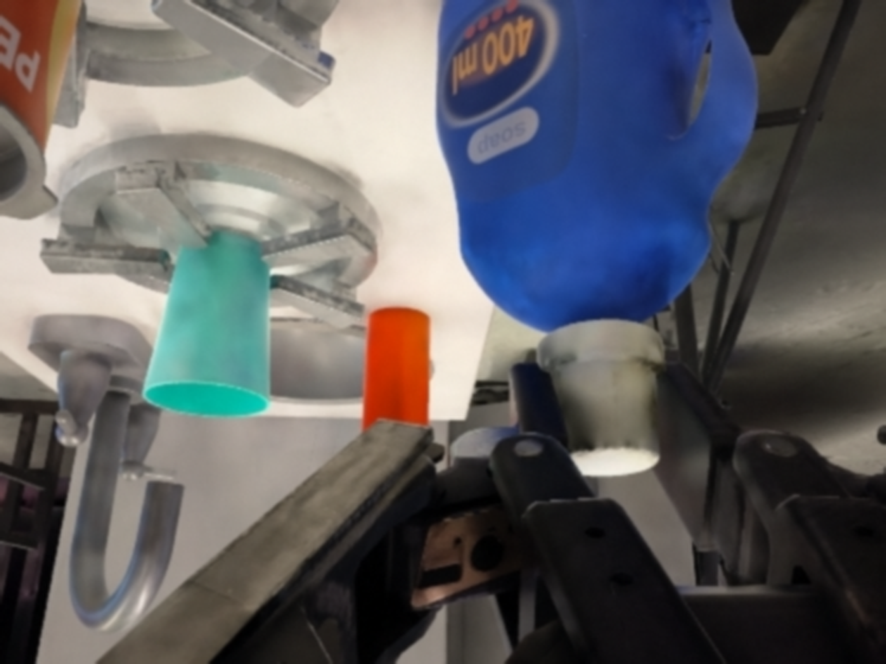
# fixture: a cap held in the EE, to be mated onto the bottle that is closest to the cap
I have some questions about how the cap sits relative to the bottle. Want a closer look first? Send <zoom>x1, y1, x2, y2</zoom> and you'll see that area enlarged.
<zoom>480, 240, 700, 460</zoom>
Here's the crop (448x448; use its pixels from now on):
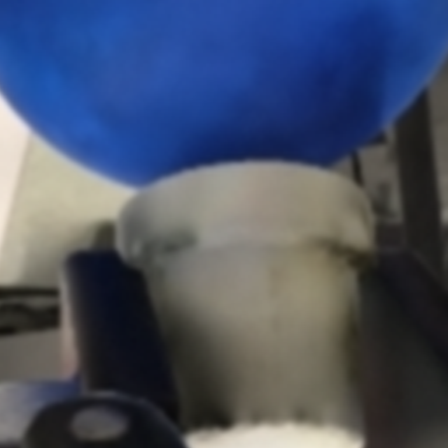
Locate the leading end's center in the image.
[241, 215]
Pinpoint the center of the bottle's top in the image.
[235, 180]
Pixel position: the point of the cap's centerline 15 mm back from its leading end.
[252, 356]
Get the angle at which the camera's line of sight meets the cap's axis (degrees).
66°
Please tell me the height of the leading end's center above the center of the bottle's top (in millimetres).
4.5 mm
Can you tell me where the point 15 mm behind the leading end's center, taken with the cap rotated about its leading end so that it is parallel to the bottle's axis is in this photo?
[250, 359]
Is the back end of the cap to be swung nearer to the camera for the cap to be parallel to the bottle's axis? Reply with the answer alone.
no
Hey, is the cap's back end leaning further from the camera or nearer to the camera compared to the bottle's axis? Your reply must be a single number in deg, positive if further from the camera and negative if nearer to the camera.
-4
